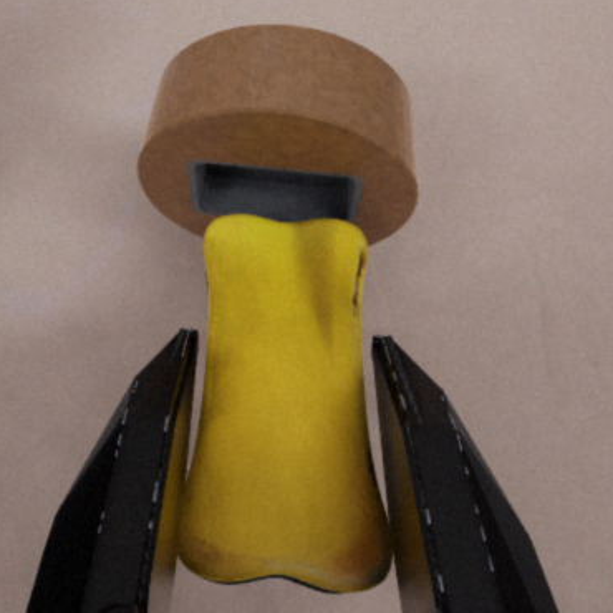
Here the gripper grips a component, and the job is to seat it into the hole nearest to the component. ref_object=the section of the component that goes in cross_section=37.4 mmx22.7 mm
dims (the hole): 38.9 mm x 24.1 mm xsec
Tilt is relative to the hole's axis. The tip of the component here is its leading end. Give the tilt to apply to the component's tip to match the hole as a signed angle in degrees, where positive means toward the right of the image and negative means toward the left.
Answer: +4°
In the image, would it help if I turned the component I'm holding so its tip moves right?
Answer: Yes
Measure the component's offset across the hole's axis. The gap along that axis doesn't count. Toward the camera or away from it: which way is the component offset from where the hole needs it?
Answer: Away
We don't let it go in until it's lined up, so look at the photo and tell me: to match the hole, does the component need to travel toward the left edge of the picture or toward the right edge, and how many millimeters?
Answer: Toward the left edge, 3.3 mm
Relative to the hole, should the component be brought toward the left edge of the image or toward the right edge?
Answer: It should be brought toward the left edge.
